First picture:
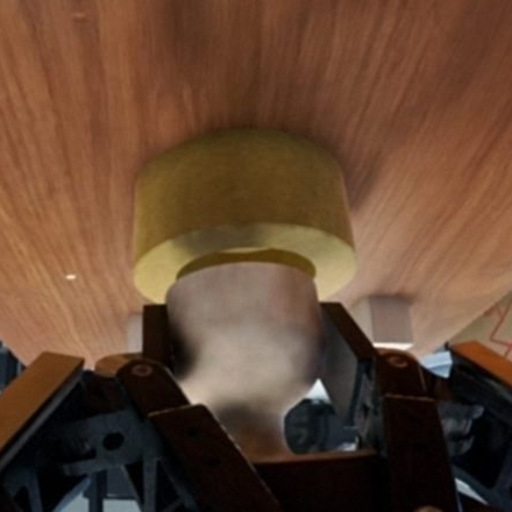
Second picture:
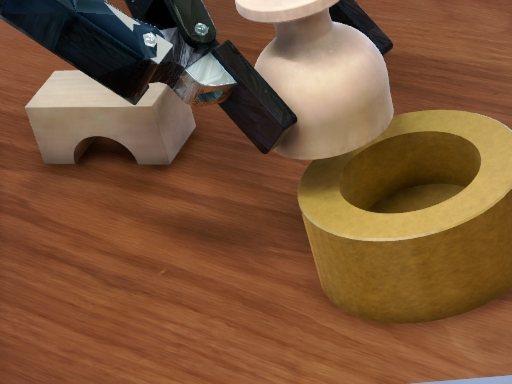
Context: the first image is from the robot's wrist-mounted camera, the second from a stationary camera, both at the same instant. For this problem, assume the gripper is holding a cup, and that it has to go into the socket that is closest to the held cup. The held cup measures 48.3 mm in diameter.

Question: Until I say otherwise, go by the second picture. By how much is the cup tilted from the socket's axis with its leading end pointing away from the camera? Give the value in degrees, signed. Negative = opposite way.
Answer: -1.2
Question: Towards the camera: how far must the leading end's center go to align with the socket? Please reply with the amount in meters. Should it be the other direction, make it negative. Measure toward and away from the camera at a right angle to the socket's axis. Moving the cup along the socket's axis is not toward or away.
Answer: +0.0153
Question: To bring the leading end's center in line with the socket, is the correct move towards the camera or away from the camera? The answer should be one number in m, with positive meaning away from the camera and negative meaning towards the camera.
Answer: -0.0153
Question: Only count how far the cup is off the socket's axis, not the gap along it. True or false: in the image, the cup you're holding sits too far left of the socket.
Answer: True
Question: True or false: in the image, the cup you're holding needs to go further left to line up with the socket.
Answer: False
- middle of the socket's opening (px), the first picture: x=246, y=279
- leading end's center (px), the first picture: x=240, y=295
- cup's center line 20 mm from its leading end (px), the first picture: x=245, y=358
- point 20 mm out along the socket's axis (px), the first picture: x=249, y=332
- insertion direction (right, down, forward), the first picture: [0.00, -0.91, 0.42]
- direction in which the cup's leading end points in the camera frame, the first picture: [-0.01, -0.90, 0.44]
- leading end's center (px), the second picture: x=330, y=124
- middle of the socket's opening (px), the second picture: x=409, y=171
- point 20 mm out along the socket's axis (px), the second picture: x=398, y=123
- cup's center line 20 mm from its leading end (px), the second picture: x=317, y=76
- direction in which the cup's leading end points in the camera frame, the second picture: [0.25, 0.82, 0.51]
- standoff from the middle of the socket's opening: 0.0171 m
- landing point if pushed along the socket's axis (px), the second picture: x=340, y=164
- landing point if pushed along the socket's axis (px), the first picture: x=237, y=245
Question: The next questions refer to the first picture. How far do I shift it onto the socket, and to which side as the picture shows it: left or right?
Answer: 2.0 mm to the right
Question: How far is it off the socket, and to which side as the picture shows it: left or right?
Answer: 2.0 mm to the left
